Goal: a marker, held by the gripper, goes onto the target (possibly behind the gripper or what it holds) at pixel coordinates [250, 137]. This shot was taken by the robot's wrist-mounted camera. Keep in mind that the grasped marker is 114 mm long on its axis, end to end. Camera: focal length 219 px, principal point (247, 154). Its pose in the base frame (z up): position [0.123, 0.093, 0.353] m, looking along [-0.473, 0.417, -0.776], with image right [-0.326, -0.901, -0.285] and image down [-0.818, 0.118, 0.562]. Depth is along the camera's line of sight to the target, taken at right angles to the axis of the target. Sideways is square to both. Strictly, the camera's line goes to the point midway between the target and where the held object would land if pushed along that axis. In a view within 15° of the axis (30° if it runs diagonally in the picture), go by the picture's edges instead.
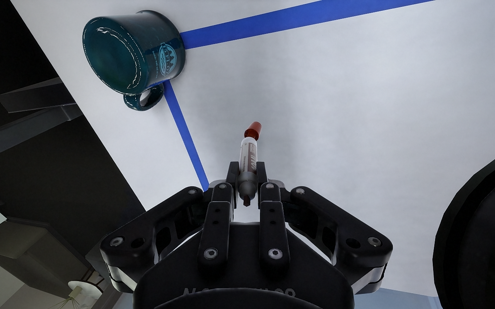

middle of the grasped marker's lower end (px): (249, 144)
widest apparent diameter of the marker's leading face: 15 px
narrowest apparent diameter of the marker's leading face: 14 px
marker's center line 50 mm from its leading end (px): (248, 163)
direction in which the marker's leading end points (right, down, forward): [0.02, -0.41, 0.91]
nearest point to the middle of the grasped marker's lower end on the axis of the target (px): (248, 141)
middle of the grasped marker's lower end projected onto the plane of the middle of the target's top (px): (251, 140)
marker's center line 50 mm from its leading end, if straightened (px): (234, 171)

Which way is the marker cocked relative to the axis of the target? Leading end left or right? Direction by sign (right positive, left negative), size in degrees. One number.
-9.2

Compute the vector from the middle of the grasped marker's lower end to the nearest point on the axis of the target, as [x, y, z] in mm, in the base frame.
[3.1, 0.2, 0.0]

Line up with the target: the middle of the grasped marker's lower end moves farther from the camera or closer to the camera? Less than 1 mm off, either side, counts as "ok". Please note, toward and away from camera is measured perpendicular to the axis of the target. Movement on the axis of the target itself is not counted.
closer

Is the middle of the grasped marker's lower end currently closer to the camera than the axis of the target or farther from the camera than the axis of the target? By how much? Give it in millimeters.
farther, 2 mm

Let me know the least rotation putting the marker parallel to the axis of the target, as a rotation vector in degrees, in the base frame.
[-18, -6, 0]

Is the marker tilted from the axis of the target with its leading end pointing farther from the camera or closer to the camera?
farther

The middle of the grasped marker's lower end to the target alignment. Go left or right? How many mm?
left, 2 mm

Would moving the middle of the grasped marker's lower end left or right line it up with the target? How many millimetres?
left, 2 mm

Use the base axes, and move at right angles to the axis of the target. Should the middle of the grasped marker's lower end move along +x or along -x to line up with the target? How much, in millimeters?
+x, 3 mm
